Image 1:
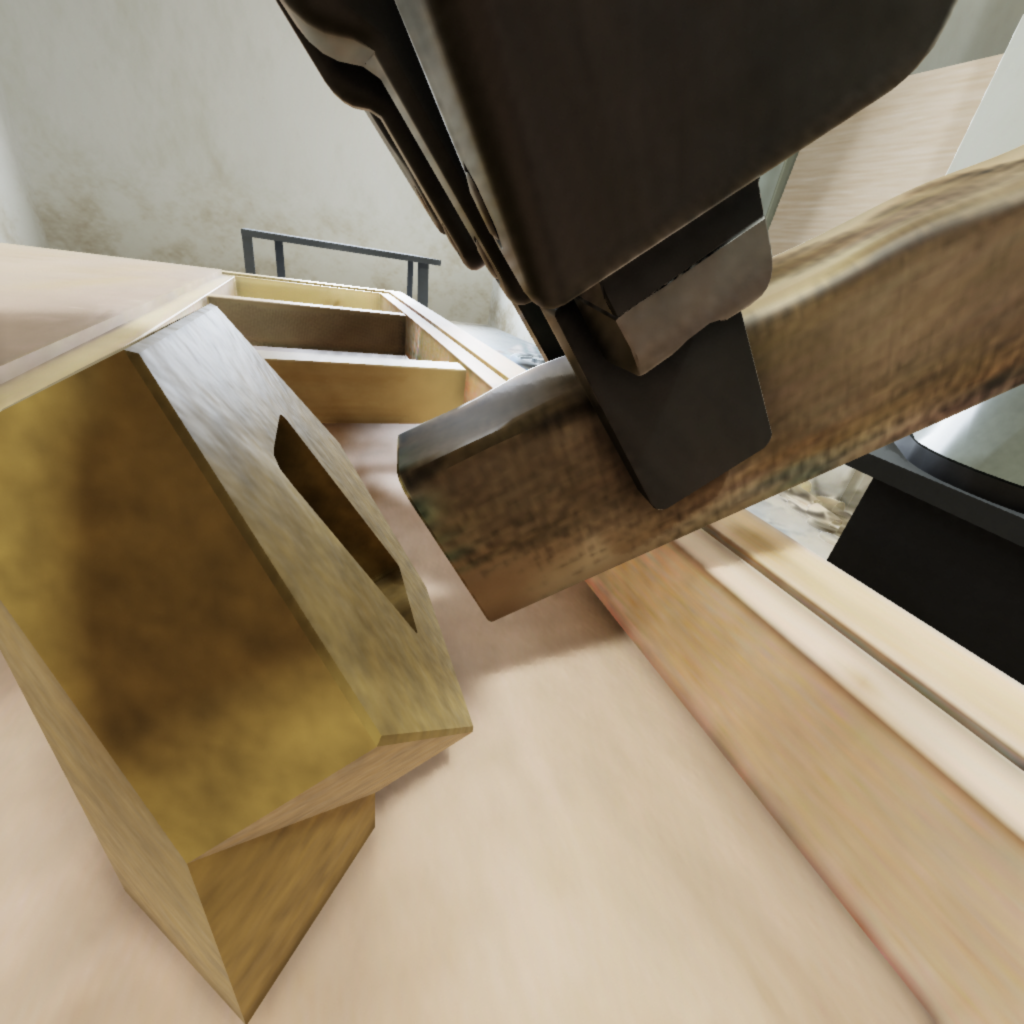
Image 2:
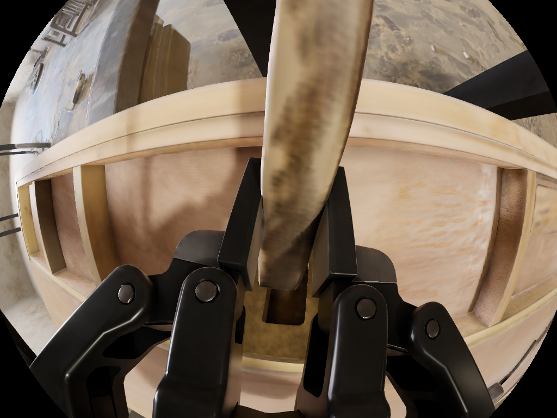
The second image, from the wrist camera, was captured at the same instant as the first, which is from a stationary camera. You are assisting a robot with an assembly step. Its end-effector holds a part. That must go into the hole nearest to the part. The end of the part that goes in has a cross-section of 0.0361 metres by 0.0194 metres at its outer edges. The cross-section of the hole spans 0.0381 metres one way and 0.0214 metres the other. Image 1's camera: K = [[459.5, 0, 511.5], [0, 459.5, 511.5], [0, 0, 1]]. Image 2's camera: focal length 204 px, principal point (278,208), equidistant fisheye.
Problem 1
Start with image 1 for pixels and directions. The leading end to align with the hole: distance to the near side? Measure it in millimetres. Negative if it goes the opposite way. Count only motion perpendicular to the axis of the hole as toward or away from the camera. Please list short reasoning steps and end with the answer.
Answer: Image 1: leading end at (444,531), hole at (351,526)
Image 2: leading end at (282,258), hole at (286,290)
Let g be the gap along the axis, d the offset away from image 1's camera, and s the offset downward in image 1
s ≈ 8.9 mm
In image 1 it looks 13.9 mm out along the axis: 0.98 g + 0.21 d - 0.01 s = 13.9
In image 2 it looks -0.4 mm across the axis (right is positive): -0.74 d + 0.67 s = -0.4
Solving: g = 12.4 mm, d = 8.6 mm
Answer: 8.6
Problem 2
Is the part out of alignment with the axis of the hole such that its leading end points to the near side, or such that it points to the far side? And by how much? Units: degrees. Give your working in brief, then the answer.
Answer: If it were straight, the part would be seen about 87° from end-on
It's seen about 79° from end-on
Its rear end leans 87 - 79 = 8° to the near side, so its leading end points to the far side
Answer: 8 degrees to the far side
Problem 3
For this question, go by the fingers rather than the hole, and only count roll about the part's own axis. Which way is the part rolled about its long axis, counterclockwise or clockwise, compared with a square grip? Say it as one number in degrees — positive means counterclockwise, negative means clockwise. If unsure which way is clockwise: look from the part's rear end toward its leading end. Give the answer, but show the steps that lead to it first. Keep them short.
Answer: Across its leading end, its midline runs from (395,454) to (482,591)
Square in the fingers, that would run from (395,457) to (482,588)
So it's rolled about 3° clockwise
Answer: -3
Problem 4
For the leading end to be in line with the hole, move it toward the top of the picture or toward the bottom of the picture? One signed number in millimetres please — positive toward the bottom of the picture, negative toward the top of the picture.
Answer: -8.9
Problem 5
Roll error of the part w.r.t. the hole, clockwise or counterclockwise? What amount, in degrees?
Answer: 0 degrees
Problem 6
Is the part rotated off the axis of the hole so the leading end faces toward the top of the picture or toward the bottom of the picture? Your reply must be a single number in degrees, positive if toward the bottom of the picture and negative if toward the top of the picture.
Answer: -5
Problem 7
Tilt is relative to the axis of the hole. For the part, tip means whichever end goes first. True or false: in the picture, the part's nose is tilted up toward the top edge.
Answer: True
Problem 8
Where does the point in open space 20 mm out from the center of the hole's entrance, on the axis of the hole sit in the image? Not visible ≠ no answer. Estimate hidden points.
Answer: (455,467)
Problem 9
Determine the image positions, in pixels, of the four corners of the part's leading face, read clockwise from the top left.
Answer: (395,431), (476,562), (490,624), (395,482)
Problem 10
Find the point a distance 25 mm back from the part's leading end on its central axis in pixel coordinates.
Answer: (564,475)
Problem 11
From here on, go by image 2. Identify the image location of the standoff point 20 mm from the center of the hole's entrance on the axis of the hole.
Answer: (284,271)
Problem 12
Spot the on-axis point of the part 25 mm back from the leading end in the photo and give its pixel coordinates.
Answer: (289,225)
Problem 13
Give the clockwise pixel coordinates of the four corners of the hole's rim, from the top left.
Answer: (272,260), (309,262), (304,326), (260,322)
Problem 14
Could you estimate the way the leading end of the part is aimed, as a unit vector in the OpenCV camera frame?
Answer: [-0.09, 0.74, 0.67]
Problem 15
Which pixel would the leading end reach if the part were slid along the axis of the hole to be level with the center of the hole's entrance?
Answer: (284,271)
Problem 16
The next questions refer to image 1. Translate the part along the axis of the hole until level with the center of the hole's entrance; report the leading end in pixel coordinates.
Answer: (386,564)
